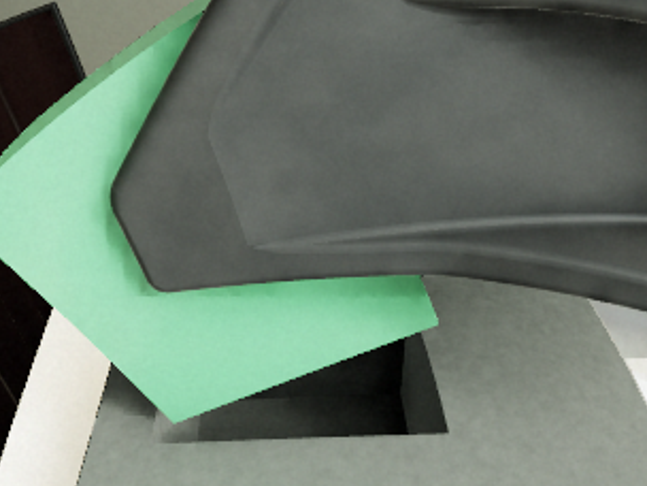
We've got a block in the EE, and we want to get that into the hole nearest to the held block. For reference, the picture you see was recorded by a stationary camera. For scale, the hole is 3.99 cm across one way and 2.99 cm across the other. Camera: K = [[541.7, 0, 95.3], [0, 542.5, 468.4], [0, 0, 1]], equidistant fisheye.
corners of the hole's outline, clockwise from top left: (175, 310), (408, 293), (449, 433), (149, 444)
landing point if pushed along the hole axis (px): (296, 358)
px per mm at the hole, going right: 6.7
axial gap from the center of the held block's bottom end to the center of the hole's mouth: 9 mm
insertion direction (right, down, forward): [0.33, 0.60, 0.73]
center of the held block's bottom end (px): (291, 309)
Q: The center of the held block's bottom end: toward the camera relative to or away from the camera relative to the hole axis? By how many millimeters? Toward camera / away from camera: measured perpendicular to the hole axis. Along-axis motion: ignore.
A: 0 mm
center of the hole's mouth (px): (295, 359)
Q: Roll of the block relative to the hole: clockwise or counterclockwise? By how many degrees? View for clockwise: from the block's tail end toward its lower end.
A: 0°
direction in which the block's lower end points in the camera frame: [0.66, 0.53, 0.53]
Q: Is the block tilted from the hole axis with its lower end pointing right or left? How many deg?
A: right, 23°
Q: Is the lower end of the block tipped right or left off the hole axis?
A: right
